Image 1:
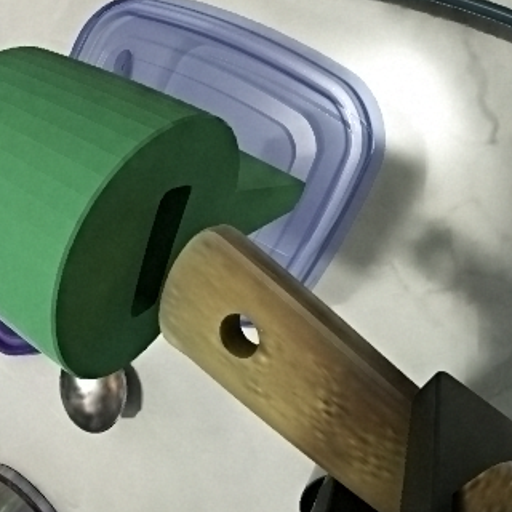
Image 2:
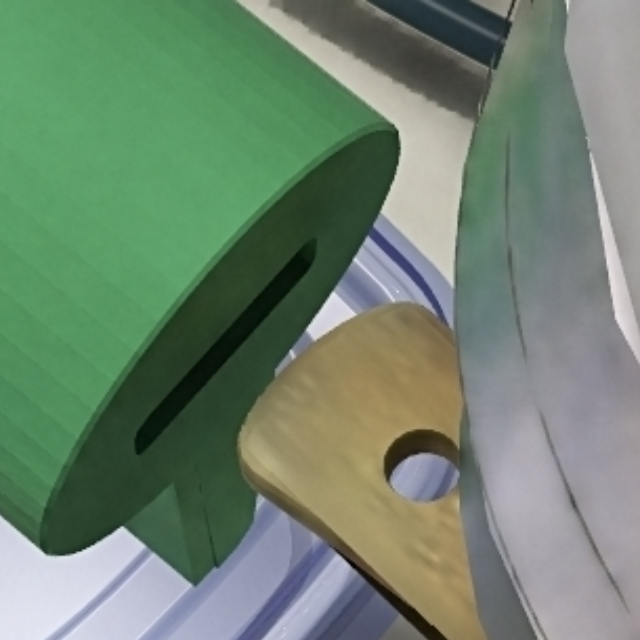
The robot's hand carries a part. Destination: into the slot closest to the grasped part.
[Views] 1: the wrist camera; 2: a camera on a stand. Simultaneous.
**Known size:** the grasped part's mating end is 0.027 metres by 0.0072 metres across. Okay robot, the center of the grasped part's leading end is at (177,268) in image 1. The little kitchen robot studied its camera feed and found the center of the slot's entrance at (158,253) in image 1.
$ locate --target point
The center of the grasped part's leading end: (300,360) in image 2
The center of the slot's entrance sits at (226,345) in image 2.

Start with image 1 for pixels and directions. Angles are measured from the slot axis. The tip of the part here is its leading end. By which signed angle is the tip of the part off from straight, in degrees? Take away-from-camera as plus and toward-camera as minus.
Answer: +2°
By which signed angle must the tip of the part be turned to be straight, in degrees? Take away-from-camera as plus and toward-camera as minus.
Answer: -2°
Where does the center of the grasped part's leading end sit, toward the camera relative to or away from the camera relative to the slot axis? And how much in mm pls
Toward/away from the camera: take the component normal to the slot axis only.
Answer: Toward, 6.2 mm
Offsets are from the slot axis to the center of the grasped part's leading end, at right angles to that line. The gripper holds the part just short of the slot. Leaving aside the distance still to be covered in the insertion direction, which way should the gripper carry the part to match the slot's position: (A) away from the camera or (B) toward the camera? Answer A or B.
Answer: A
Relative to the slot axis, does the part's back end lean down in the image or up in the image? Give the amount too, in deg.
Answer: Down, 10°
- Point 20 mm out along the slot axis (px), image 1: (234,298)
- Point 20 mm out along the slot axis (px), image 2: (365,460)
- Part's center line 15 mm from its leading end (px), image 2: (395,453)
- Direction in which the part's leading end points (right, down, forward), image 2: [-0.64, -0.66, 0.38]
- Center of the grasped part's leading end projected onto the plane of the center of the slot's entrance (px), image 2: (241,312)
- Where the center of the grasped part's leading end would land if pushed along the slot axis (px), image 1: (144,249)
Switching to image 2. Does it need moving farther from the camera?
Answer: Yes.
